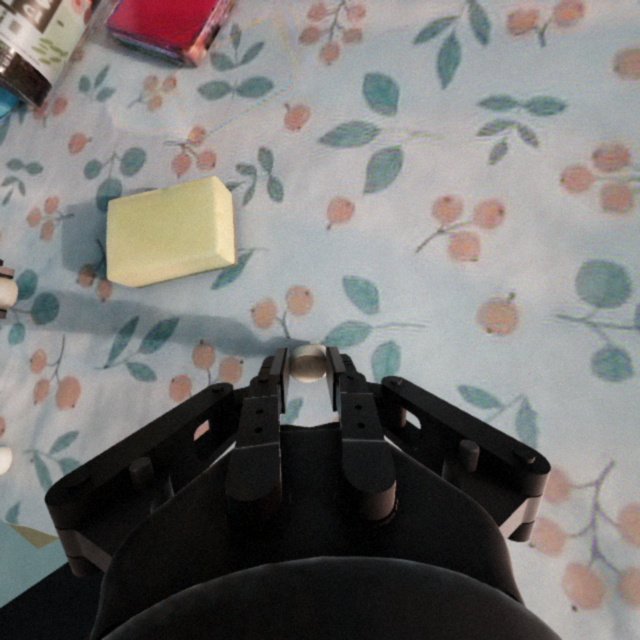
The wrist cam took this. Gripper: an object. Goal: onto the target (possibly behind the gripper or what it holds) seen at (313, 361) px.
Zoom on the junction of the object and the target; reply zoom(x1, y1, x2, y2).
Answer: zoom(260, 310, 360, 410)
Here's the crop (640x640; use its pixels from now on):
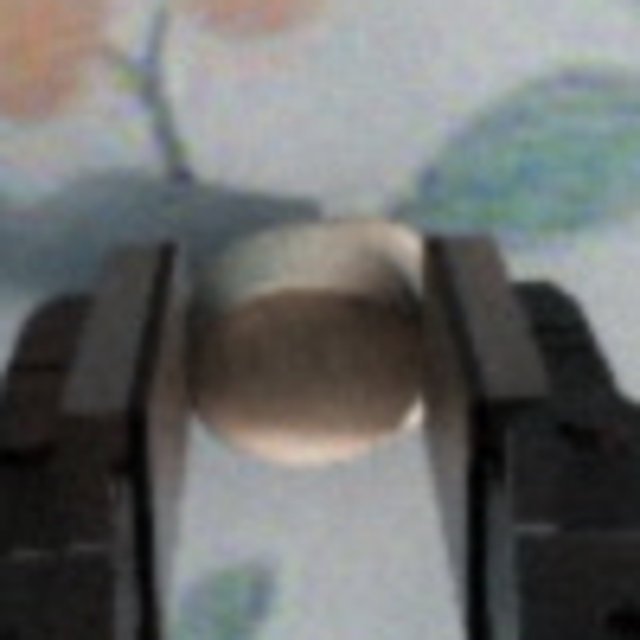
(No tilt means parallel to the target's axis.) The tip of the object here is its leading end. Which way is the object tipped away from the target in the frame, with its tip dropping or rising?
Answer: rising
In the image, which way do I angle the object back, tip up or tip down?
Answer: Tip down
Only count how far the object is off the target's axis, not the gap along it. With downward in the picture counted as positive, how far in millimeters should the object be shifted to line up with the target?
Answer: +2 mm
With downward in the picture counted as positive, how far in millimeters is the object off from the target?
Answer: -2 mm
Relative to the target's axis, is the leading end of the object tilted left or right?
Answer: left
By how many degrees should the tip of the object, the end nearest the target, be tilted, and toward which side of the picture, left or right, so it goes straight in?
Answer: 12° to the right
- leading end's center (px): (303, 314)
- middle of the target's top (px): (341, 329)
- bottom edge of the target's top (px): (341, 442)
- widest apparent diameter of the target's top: 224 px
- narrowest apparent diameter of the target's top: 214 px
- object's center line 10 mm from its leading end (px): (305, 381)
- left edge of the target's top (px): (234, 328)
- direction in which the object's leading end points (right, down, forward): [-0.06, -0.52, 0.85]
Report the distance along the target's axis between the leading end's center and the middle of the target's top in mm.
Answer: Unclear when looking along the axis: roughly 3 to 22 mm. A look from the side would settle it.
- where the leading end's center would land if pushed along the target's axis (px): (326, 312)
